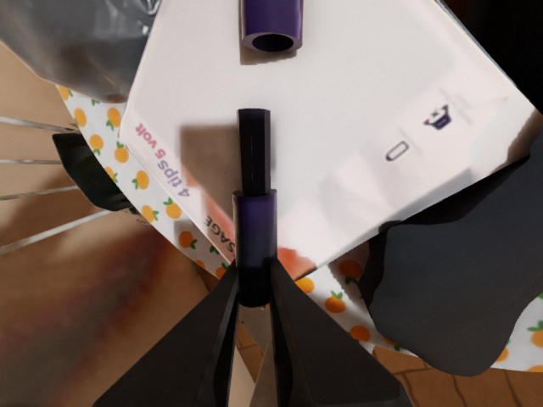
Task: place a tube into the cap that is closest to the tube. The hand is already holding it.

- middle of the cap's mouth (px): (272, 43)
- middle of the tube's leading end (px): (253, 110)
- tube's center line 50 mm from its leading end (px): (256, 224)
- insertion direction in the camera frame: [0.00, -0.94, -0.34]
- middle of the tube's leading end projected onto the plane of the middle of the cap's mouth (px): (251, 47)
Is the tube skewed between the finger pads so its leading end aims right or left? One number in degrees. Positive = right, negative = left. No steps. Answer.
-2
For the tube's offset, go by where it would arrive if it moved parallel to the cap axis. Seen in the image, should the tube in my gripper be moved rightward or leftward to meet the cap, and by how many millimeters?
Rightward, 8 mm
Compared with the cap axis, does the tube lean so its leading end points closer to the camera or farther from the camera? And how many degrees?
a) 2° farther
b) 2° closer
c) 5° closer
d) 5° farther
a
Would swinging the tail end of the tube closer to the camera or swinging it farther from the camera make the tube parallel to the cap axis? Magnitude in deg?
farther, 2°
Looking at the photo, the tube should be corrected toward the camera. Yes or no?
Yes
